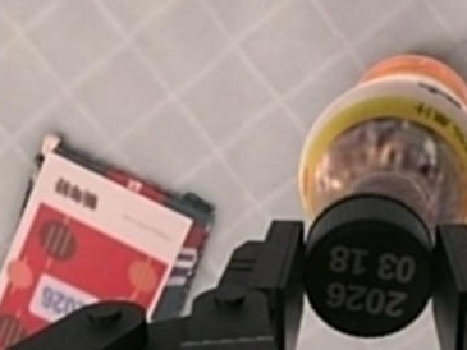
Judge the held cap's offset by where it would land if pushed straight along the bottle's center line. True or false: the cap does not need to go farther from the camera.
False

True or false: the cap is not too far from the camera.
True

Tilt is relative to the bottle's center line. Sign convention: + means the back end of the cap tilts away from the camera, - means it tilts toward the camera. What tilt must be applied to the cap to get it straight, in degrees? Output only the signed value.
-2

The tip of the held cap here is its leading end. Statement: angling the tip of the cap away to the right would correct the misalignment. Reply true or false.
true

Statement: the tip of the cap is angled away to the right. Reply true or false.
false

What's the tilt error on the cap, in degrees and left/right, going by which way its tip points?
6° left

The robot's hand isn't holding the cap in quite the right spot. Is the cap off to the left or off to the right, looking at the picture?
It's off to the left.

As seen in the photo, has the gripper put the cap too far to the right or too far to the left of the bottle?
It has put it too far to the left.

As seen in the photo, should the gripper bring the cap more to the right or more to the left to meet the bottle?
It should bring it more to the right.
